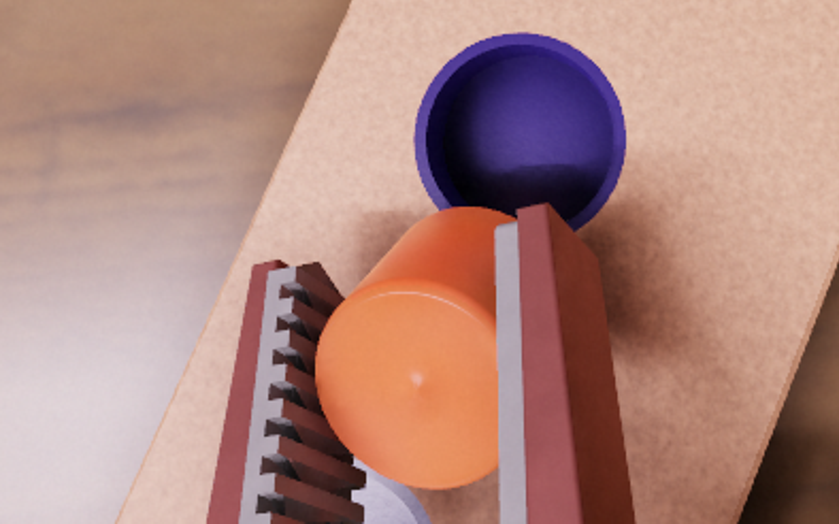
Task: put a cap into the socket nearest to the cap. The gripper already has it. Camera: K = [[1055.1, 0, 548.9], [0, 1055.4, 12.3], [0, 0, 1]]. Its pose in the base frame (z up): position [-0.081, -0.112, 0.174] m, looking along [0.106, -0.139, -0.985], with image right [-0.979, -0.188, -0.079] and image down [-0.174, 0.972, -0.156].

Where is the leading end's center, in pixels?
x=477, y=299

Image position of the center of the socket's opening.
x=519, y=138

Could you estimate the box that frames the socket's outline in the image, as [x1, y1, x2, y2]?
[426, 45, 613, 234]

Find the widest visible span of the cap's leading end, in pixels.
197

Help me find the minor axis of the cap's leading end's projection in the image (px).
174

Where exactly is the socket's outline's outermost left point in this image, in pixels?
x=425, y=138

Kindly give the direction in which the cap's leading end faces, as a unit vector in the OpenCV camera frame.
[0.22, -0.17, 0.96]

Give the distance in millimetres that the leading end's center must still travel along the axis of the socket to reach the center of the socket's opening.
Unclear from nearly end-on: roughly 0 to 10 mm. A side view would help.

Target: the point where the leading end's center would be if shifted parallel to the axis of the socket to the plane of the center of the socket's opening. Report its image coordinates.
x=482, y=295

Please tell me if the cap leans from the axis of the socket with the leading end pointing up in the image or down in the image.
up

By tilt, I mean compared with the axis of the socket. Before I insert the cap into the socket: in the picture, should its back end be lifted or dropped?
Lifted

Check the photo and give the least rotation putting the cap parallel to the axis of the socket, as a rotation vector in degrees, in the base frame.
[20, -5, 0]

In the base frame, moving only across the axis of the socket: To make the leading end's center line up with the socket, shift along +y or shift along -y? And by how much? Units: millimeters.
23.1 mm -y

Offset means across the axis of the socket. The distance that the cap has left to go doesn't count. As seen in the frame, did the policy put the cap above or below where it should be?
Below

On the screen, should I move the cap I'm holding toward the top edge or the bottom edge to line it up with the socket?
top

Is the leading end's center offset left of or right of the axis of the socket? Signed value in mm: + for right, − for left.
-5.2

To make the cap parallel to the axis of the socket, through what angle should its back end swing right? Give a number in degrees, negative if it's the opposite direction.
+8.7

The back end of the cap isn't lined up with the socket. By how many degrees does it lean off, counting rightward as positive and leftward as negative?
-8.7°

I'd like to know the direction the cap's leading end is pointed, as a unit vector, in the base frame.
[-0.09, -0.34, -0.94]
